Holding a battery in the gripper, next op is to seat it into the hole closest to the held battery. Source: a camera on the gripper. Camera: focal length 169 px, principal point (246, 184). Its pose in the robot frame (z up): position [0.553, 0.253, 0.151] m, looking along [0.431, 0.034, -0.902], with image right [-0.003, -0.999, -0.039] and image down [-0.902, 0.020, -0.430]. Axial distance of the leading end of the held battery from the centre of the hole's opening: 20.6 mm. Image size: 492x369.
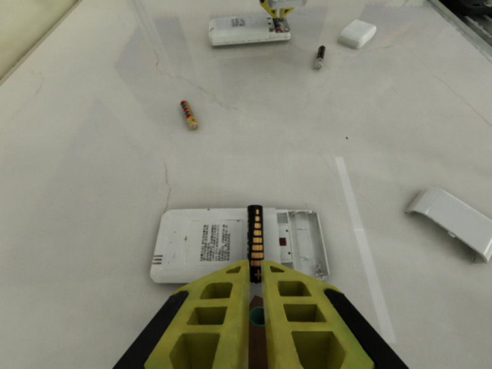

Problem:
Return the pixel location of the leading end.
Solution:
(255, 283)
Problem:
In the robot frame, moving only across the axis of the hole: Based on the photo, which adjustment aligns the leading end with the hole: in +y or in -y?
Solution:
-y
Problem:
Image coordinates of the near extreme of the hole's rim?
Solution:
(260, 324)
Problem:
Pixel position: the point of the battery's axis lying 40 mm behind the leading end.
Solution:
(255, 213)
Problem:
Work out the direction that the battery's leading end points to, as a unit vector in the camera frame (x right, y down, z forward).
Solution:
[-0.01, 0.95, -0.31]
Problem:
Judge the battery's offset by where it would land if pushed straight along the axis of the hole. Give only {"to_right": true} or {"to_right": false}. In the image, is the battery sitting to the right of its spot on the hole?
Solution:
{"to_right": false}
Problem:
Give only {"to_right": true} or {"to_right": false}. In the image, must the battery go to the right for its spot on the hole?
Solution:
{"to_right": true}
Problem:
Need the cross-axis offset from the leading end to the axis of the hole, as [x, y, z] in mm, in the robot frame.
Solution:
[0.0, -2.1, 0.0]
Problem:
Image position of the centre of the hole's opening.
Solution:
(260, 315)
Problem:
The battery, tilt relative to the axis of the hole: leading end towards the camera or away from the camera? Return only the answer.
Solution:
Towards
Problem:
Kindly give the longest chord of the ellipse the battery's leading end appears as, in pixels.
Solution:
17 px
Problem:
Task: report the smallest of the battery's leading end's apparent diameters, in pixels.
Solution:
4 px
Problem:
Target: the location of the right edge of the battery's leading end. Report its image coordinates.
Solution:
(264, 283)
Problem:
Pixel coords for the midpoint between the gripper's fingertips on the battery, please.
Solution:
(255, 263)
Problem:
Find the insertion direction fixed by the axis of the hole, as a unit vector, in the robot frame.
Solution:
[-0.85, 0.00, -0.53]
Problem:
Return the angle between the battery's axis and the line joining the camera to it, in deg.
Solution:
77.5°
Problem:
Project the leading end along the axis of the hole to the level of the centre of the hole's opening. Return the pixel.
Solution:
(256, 315)
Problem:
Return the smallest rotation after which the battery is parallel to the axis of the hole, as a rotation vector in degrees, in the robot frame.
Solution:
[0, -24, 1]
